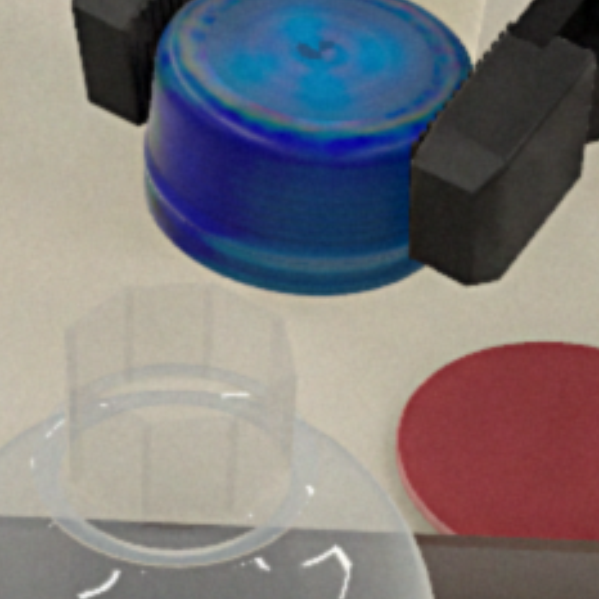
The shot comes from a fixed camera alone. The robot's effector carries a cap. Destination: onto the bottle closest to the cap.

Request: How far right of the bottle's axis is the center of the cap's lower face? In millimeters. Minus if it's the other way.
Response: 11.8

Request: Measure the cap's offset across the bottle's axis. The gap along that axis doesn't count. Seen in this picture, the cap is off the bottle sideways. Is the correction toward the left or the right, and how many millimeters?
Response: Toward the left, 11.8 mm

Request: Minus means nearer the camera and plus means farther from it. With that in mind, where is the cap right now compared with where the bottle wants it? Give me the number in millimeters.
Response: -5.3 mm

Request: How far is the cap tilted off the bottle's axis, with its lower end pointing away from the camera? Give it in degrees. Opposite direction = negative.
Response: 3

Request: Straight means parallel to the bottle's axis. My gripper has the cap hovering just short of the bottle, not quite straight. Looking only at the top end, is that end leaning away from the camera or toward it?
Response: Toward the camera.

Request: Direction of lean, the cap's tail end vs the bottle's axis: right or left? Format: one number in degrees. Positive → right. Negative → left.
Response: 3

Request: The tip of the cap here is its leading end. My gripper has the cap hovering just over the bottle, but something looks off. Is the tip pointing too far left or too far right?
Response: Too far left.
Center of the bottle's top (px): [179, 352]
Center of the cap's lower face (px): [300, 195]
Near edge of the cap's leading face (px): [299, 298]
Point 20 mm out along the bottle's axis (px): [183, 202]
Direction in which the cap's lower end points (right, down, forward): [-0.12, 0.79, 0.60]
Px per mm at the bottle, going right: 9.2

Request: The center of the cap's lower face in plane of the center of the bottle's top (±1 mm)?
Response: No
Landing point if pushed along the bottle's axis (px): [287, 389]
